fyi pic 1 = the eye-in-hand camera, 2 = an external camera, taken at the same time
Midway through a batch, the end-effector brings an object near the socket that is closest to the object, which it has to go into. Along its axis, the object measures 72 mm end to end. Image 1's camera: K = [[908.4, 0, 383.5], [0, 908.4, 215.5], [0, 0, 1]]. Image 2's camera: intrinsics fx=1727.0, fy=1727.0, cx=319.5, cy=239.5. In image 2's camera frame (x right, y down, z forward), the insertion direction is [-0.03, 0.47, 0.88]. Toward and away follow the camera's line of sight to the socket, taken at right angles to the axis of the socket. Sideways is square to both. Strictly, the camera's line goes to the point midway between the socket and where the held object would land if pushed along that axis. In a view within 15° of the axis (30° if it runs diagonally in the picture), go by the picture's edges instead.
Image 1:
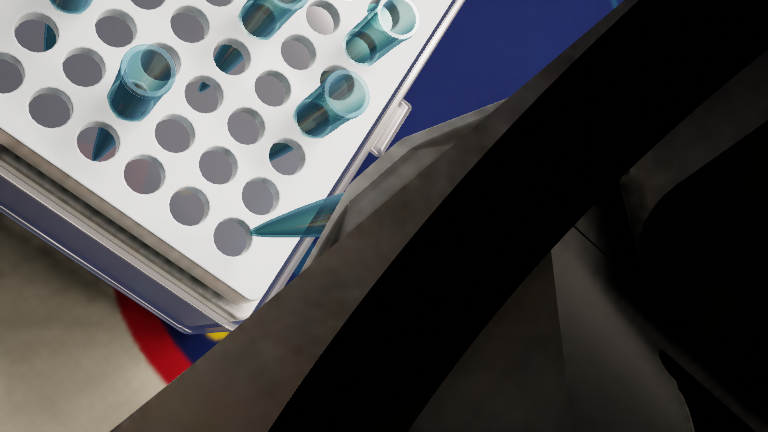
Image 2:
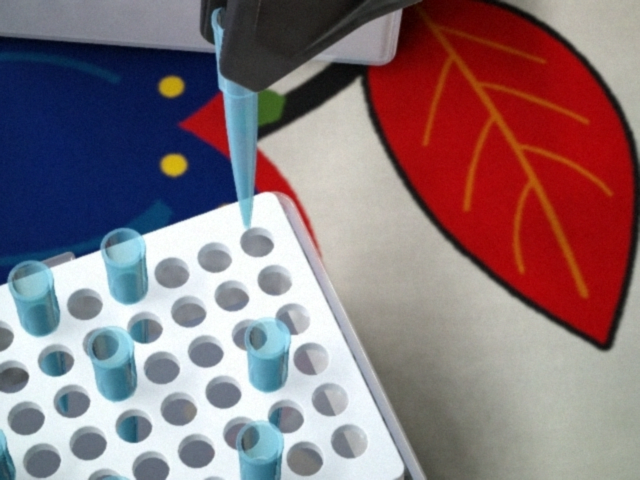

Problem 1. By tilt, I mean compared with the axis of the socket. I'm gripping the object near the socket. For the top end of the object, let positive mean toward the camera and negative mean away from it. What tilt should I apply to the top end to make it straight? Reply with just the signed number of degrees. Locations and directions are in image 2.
6
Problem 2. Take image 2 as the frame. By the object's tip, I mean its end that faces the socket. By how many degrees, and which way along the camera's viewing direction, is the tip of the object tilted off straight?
6° toward the camera
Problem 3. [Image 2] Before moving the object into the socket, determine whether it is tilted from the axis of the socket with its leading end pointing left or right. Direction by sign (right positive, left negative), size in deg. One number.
1
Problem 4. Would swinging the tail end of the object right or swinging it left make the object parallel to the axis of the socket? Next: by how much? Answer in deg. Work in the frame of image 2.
Right, 1°
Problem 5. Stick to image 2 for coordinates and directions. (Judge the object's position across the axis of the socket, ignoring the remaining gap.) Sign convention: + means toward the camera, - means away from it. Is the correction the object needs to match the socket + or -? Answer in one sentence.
The correction is +.
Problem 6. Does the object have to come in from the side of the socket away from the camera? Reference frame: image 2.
Yes
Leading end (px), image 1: (252, 232)
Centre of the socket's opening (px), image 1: (233, 237)
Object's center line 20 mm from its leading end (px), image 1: (292, 224)
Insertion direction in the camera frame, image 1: [-0.42, 0.16, 0.90]
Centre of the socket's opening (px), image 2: (257, 241)
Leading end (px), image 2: (247, 227)
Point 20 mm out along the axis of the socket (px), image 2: (257, 198)
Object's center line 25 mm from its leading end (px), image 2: (244, 161)
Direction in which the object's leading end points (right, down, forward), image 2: [-0.01, 0.56, 0.83]
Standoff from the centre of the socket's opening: 4.9 mm
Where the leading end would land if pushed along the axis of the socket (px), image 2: (247, 237)
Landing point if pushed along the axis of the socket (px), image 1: (245, 235)
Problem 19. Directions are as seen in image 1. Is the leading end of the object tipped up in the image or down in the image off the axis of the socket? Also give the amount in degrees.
Up, 6°
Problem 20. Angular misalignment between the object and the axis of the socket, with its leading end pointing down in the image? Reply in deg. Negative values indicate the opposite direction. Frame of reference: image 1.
-6
